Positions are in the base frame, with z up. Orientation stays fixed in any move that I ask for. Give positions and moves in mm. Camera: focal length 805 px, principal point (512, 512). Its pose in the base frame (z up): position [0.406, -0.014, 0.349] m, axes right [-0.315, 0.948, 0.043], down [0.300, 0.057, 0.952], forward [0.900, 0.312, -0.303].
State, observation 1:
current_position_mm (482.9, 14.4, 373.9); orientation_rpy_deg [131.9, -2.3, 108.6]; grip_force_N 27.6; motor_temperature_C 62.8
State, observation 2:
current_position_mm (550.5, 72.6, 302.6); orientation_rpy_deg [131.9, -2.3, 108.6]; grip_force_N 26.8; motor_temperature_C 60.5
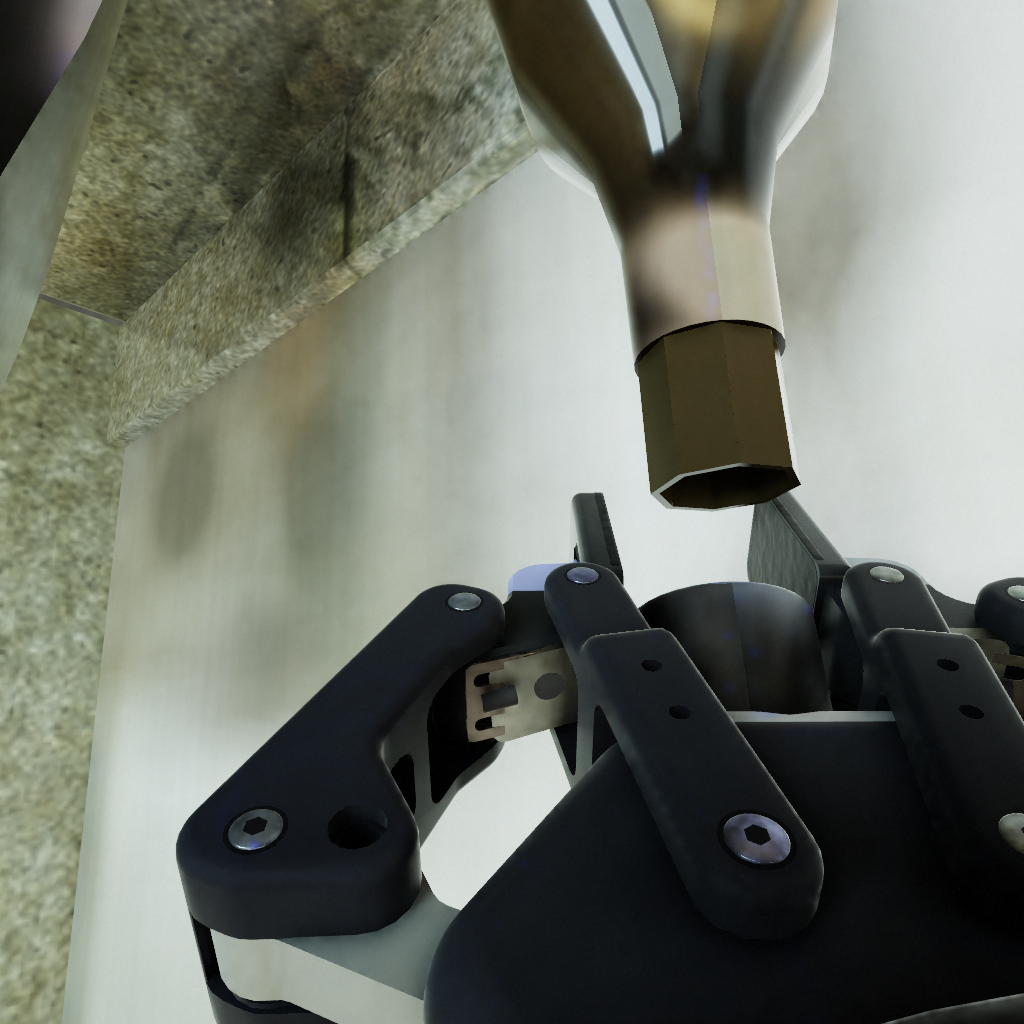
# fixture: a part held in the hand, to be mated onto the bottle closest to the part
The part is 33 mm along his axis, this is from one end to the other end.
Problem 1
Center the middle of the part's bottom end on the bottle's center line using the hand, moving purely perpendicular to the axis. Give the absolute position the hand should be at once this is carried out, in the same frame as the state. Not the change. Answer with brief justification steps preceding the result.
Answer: Now at (550.5, 72.6, 302.6)
Move by (-5.5, 1.3, 0.0)
x: 550.5 - 5.5 = 545.0
y: 72.6 + 1.3 = 73.9
z: 302.6 + 0.0 = 302.6
Final answer: (545.0, 73.9, 302.6)
